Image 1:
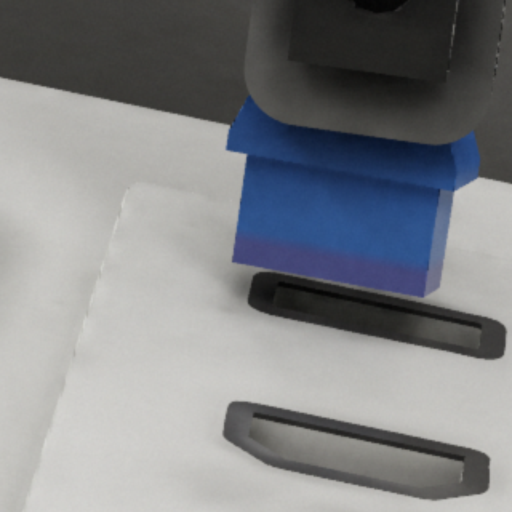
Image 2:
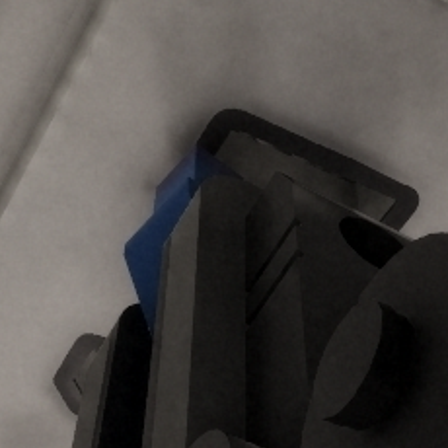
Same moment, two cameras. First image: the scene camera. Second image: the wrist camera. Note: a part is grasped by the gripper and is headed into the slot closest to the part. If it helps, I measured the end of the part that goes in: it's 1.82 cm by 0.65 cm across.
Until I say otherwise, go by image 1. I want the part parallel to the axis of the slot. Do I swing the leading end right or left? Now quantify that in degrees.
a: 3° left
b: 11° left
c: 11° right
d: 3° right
a
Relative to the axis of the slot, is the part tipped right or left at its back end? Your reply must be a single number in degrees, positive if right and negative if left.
-3
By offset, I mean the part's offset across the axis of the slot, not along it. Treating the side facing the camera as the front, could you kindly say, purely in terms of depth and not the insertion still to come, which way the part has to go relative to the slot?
Toward the back
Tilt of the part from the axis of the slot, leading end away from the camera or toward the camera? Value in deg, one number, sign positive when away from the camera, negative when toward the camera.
-8
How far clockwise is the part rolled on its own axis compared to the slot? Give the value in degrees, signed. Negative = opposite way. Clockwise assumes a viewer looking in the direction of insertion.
11
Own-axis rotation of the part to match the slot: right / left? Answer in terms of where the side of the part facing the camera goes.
Right
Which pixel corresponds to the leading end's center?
[335, 275]
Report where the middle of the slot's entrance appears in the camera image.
[377, 315]
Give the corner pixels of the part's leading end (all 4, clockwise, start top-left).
[231, 262], [249, 252], [439, 288], [424, 298]
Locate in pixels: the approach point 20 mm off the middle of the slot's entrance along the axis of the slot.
[420, 110]
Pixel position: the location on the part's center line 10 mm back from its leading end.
[351, 167]
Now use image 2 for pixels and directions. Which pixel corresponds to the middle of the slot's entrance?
[299, 190]
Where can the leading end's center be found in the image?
[247, 216]
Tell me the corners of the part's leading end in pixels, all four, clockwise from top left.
[196, 143], [335, 244], [294, 285], [155, 188]
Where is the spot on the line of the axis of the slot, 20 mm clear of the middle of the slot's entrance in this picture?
[304, 329]
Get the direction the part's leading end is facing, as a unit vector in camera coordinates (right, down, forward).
[0.00, -0.56, 0.83]
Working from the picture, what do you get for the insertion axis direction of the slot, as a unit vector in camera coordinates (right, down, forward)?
[0.02, -0.68, 0.73]
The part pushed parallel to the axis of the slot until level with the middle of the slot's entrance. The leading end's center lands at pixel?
[247, 192]
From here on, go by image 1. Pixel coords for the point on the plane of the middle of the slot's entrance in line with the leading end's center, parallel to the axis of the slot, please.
[327, 314]
